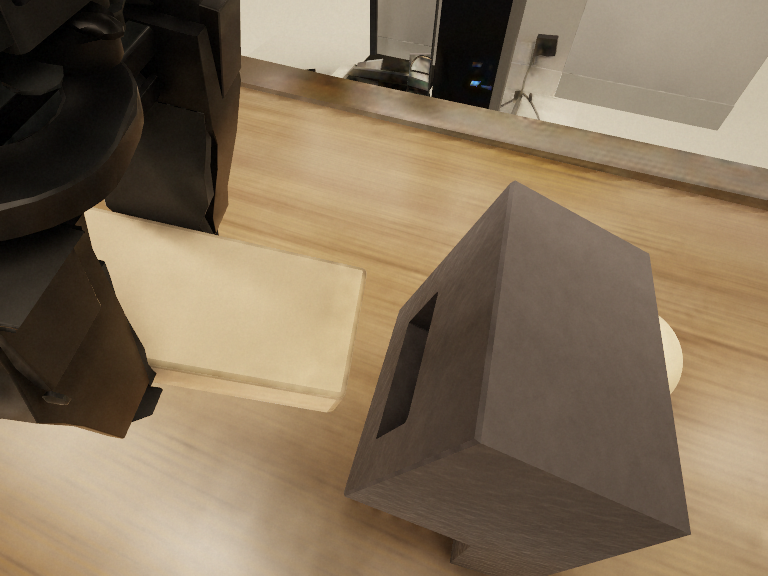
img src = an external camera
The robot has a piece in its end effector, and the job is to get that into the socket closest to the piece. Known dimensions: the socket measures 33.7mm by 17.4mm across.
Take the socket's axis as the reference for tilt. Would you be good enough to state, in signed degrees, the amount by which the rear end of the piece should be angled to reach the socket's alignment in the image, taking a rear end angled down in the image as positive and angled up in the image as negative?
-13°

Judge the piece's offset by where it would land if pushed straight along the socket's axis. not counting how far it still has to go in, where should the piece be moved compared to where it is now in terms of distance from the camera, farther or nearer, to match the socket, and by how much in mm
farther, 2.7 mm

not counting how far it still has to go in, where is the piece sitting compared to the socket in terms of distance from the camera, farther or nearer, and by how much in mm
nearer, 2.7 mm

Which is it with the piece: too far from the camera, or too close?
Too close to the camera, 2.7 mm.
